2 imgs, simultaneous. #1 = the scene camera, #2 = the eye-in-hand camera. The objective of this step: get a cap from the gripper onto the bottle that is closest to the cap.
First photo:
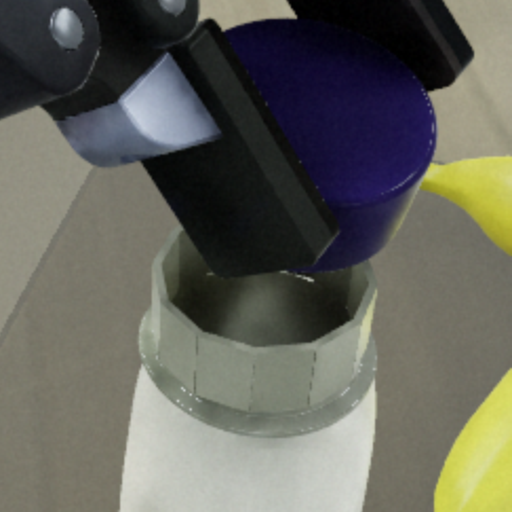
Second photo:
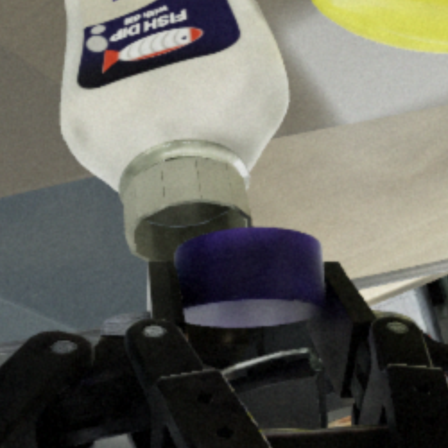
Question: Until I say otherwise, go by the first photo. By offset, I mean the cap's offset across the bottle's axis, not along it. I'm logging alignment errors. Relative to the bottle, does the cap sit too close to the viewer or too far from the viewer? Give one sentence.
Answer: It sits too far from the viewer.

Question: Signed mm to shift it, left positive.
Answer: 1.4 mm

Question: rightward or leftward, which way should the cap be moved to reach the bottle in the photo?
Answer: leftward

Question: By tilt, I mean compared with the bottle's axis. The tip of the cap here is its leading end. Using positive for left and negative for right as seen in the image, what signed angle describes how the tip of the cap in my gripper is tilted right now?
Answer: 11°

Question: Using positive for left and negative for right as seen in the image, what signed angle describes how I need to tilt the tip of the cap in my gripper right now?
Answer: -11°

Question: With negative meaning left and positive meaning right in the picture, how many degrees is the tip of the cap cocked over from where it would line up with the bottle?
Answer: -11°

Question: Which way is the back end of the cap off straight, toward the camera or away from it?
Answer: Toward the camera, by 10°.

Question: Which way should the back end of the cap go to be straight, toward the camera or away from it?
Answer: Away from the camera, by 10°.

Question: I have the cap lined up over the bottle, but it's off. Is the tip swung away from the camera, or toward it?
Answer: Away from the camera.
